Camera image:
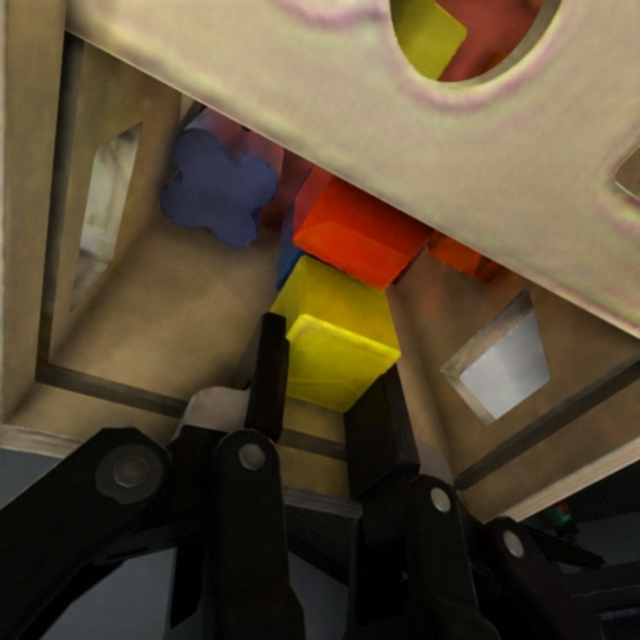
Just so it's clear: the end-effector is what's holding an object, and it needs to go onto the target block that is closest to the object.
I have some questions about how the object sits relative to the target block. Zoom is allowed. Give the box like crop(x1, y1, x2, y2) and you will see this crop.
crop(240, 170, 460, 390)
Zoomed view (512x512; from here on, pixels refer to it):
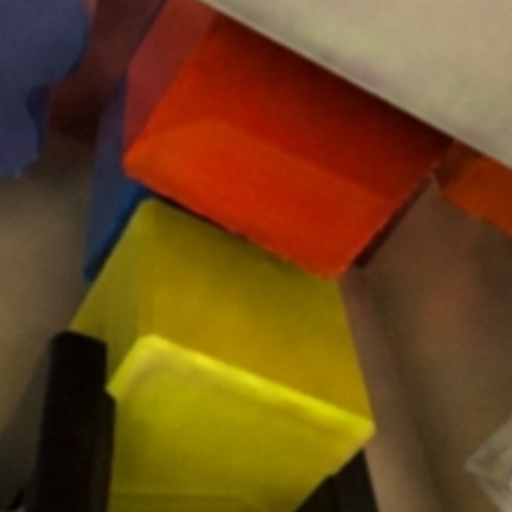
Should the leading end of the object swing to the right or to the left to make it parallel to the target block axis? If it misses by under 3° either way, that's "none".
none
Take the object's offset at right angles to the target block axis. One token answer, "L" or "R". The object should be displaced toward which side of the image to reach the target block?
R
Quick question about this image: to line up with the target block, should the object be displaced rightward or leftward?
It should be displaced rightward.
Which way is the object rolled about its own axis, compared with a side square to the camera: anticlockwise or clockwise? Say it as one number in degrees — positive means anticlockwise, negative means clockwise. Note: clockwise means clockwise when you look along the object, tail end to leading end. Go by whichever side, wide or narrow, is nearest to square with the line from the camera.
-31
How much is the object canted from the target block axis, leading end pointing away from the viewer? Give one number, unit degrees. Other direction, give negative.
-2
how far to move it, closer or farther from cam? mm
closer, 2.3 mm
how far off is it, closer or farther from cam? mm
farther, 2.3 mm
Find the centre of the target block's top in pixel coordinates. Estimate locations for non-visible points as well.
(208, 247)
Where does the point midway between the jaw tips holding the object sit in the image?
(181, 426)
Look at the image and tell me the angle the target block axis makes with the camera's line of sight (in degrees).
33
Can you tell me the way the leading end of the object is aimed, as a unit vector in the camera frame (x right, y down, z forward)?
[-0.02, -0.66, 0.75]
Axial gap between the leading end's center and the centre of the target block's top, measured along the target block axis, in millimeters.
14.1 mm
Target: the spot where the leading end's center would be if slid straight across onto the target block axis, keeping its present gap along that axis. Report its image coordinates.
(213, 303)
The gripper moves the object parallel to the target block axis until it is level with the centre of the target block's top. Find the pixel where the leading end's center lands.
(190, 261)
